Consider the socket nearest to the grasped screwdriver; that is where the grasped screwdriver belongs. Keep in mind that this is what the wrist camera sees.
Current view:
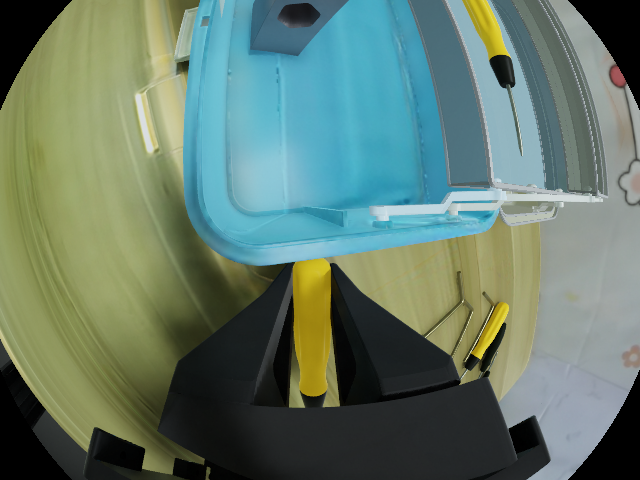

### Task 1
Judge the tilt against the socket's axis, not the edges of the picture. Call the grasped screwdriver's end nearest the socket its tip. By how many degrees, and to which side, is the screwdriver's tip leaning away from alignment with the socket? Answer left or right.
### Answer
4 degrees, right
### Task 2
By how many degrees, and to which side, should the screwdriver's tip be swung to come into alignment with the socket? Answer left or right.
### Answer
4 degrees, left
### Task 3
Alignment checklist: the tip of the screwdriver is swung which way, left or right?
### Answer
right
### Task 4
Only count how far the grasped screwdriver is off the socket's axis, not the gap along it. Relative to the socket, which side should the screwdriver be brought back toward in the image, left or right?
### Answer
Right
